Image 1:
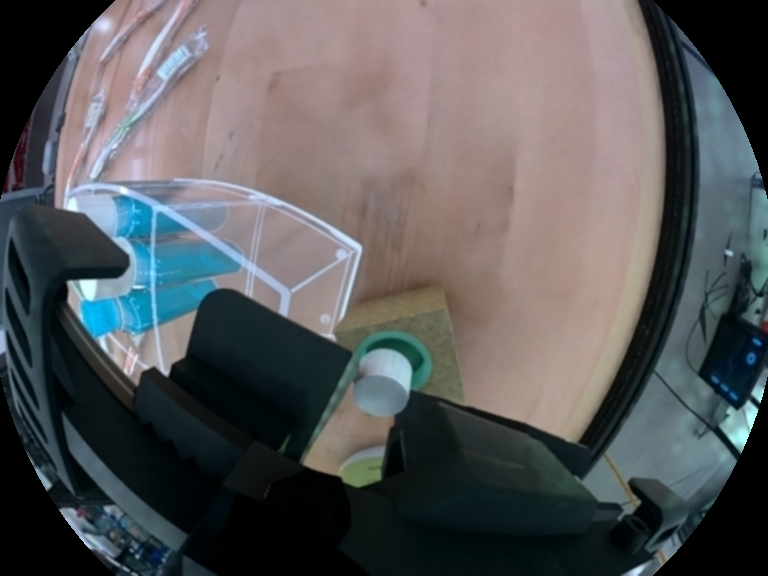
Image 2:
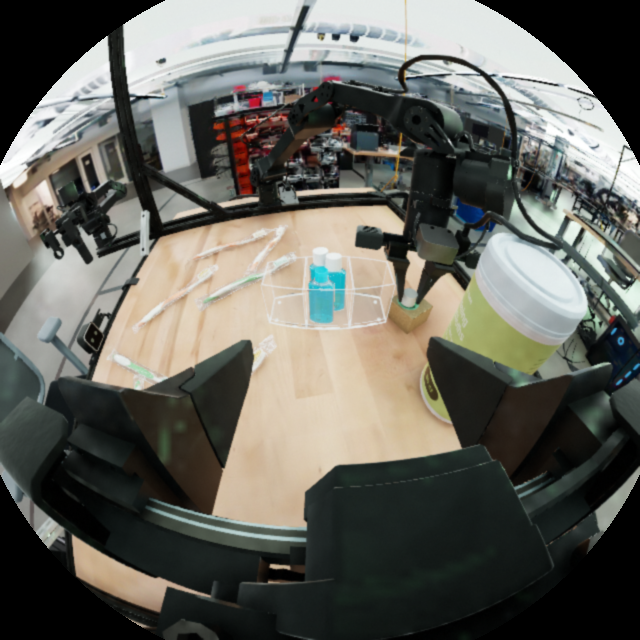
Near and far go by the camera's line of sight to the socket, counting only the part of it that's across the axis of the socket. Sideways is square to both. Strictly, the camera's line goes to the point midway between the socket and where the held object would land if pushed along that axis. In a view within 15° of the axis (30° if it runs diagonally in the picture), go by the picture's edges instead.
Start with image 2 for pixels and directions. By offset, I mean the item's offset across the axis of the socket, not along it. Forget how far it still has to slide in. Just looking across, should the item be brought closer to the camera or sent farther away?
farther away
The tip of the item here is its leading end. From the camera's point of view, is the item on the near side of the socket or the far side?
The near side.
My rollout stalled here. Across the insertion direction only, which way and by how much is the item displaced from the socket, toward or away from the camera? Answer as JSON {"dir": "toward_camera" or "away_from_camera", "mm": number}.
{"dir": "toward_camera", "mm": 2.9}
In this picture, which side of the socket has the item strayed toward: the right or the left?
It has strayed toward the left.
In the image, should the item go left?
No
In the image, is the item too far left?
Yes
